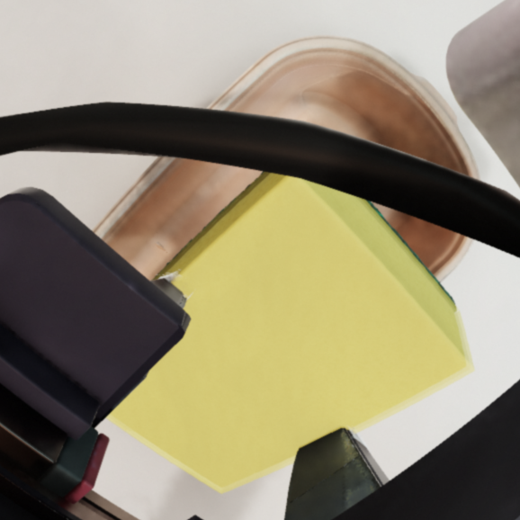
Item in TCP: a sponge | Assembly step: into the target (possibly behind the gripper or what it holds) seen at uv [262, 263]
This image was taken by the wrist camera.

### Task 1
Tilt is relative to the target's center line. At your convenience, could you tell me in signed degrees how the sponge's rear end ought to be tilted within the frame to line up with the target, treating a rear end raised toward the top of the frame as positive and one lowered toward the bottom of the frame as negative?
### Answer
+19°
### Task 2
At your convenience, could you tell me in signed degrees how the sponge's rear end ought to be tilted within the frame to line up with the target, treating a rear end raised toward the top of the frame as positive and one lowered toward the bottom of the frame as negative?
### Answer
+19°
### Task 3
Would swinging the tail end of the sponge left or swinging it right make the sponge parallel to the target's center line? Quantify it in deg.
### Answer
right, 10°
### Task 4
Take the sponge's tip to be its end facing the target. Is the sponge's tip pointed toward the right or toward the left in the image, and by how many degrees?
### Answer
Toward the right, 10°
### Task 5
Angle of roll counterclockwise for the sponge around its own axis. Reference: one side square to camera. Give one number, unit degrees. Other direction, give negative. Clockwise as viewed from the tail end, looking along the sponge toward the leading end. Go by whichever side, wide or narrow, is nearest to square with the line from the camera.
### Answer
-32
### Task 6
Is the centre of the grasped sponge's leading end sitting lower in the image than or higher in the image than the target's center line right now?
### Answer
lower
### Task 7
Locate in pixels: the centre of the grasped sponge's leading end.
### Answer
(262, 313)
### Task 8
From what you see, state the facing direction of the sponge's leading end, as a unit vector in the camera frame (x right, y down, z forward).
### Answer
[0.14, -0.59, 0.79]
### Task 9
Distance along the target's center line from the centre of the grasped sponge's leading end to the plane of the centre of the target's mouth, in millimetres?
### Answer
Unclear from nearly end-on: about 17 to 36 mm. A look from the side would help.
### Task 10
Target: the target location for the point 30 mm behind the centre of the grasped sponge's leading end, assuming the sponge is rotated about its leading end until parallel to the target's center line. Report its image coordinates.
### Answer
(264, 347)
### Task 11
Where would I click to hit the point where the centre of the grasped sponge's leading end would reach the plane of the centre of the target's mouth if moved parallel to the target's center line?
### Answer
(261, 290)
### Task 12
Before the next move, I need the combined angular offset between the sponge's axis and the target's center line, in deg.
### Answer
22°
